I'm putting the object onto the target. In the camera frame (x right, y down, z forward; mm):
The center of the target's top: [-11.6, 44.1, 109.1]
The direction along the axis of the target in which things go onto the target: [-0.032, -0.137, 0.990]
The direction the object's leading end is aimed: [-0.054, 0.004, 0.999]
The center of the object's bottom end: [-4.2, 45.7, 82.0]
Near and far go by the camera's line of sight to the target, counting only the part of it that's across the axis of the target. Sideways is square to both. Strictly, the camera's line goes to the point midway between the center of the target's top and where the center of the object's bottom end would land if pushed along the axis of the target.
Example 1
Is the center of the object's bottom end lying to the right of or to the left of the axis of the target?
right

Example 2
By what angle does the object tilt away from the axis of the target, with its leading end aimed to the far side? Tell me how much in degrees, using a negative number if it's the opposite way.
8

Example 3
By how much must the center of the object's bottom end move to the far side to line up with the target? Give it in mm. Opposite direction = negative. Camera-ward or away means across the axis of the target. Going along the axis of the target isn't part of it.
2.7

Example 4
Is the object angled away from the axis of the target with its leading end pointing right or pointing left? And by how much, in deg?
left, 1°
